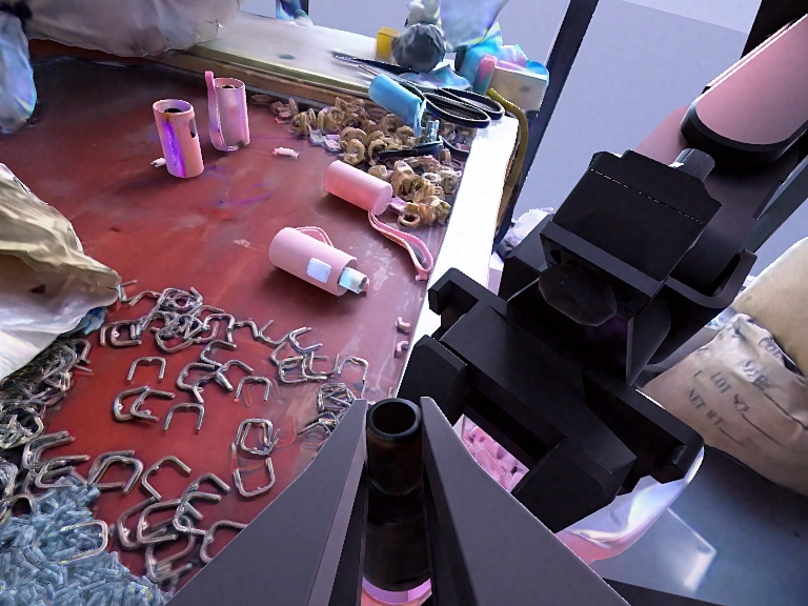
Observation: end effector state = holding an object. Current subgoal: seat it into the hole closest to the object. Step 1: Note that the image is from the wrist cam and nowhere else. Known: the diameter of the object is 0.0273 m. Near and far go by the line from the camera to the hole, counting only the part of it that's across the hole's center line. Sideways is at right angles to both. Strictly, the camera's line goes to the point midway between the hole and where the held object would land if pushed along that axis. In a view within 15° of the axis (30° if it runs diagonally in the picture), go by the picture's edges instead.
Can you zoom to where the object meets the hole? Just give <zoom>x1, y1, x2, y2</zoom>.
<zoom>270, 316, 560, 606</zoom>
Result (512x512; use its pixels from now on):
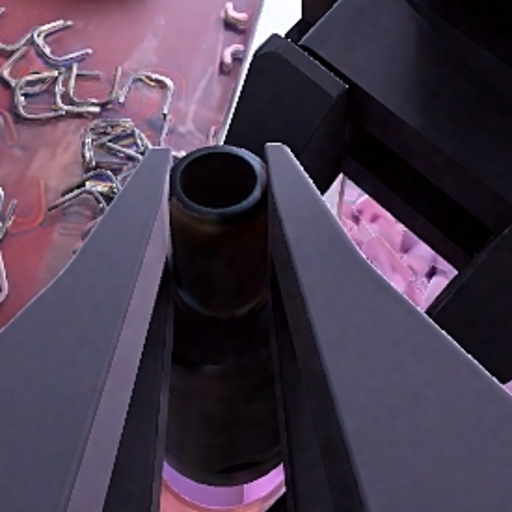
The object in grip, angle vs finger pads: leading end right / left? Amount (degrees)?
0°
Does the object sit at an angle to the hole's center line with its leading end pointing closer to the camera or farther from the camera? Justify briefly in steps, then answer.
Leading end at [225, 402]
50 mm back along its center line: [218, 193]
If it were straight, that would be at [288, 277]
The difference has a component of 45.0 px farther from the camera
At about 7.03 px/mm, that's 45.0 / 7.03 = 6.4 mm
Its tail end leans asin(6.4 / 50) = 7° that way, so its leading end points closer to the camera
Answer: Closer
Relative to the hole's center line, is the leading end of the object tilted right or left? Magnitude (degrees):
15° right
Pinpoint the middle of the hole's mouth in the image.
[223, 411]
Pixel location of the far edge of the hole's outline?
[259, 340]
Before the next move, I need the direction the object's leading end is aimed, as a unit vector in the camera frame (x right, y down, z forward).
[0.01, 0.86, 0.51]
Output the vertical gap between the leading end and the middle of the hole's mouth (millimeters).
5.1
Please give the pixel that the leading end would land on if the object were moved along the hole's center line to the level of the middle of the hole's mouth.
[220, 411]
